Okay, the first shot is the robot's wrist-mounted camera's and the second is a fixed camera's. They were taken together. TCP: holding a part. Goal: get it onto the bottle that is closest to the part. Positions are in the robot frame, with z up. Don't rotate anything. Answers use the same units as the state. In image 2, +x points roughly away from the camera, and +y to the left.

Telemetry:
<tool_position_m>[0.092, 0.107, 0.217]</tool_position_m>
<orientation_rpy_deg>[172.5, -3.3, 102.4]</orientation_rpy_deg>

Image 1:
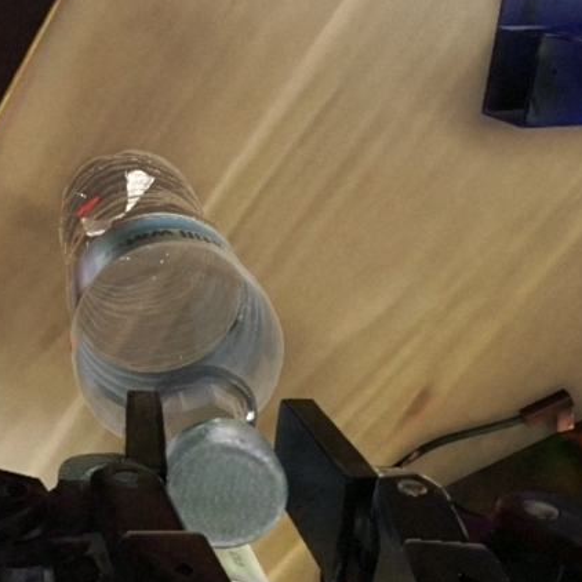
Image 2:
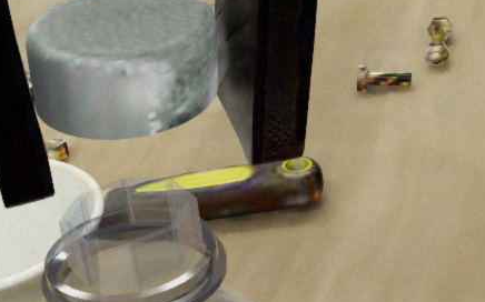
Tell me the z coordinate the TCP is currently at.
0.217
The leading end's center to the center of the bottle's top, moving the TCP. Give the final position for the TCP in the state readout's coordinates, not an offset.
[0.097, 0.111, 0.195]
